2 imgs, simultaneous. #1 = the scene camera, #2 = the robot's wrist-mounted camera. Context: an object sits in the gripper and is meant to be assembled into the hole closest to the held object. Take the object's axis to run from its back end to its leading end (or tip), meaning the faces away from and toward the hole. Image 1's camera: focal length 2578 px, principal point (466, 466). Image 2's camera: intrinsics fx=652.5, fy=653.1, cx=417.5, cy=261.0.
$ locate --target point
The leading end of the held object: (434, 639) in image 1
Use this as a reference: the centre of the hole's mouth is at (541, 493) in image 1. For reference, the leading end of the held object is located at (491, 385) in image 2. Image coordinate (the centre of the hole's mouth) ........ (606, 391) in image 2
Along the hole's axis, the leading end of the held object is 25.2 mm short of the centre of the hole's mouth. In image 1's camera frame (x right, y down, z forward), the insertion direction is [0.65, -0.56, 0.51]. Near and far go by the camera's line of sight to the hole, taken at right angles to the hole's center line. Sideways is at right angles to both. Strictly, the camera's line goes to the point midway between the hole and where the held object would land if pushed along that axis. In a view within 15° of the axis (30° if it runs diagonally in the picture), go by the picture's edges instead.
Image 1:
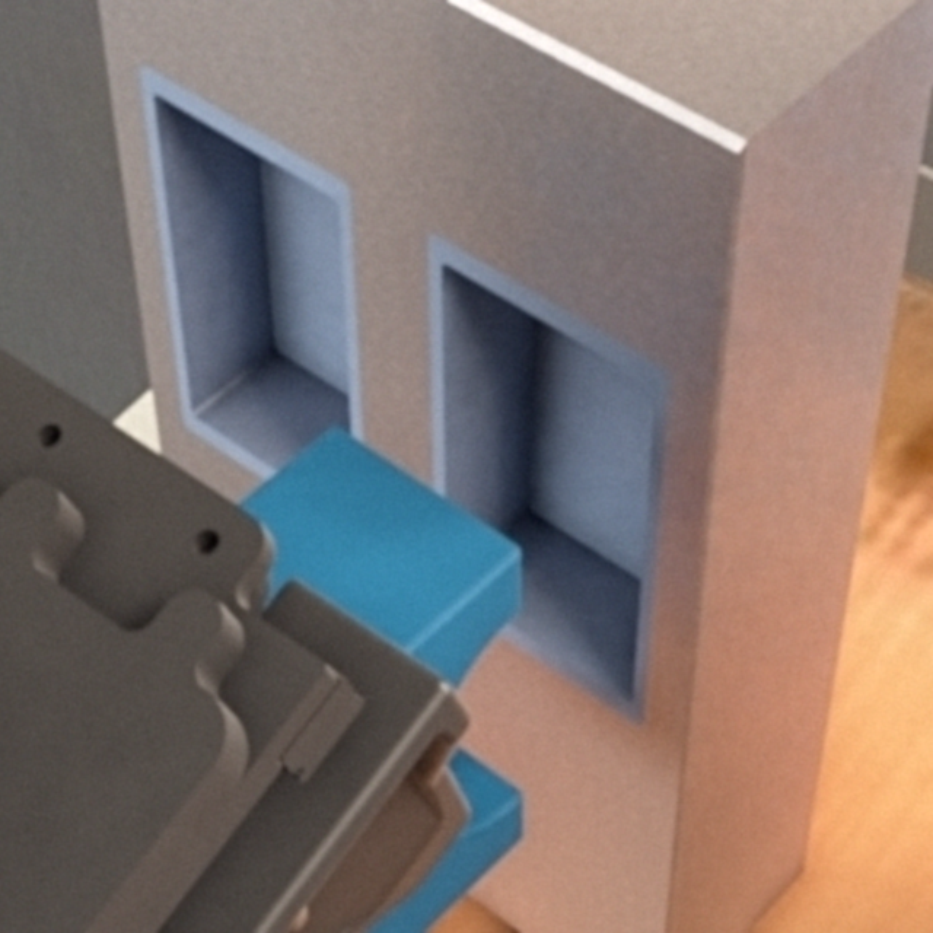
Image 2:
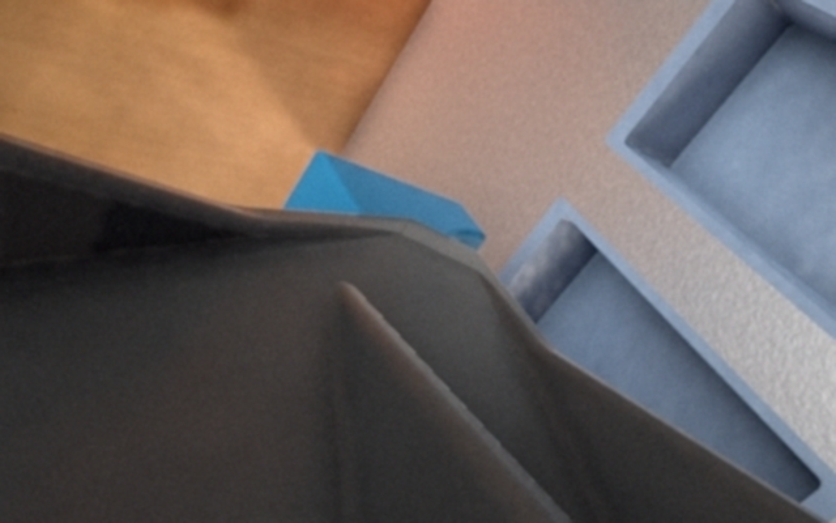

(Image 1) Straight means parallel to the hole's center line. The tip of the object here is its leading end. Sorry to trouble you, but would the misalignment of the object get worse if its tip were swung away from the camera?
No
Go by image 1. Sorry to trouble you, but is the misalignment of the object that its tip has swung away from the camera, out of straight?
No
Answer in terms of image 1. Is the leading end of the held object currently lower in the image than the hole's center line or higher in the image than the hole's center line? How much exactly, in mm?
5 mm lower
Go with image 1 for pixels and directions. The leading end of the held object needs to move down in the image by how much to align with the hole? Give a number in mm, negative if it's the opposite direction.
-5
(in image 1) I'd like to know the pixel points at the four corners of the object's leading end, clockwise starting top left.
(332, 422), (524, 550), (527, 837), (359, 714)
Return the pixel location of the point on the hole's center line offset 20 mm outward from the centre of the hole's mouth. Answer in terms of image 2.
(537, 386)
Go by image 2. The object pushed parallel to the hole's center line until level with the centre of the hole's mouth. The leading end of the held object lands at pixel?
(582, 391)
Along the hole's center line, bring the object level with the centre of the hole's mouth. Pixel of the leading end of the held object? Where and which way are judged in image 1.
(562, 523)
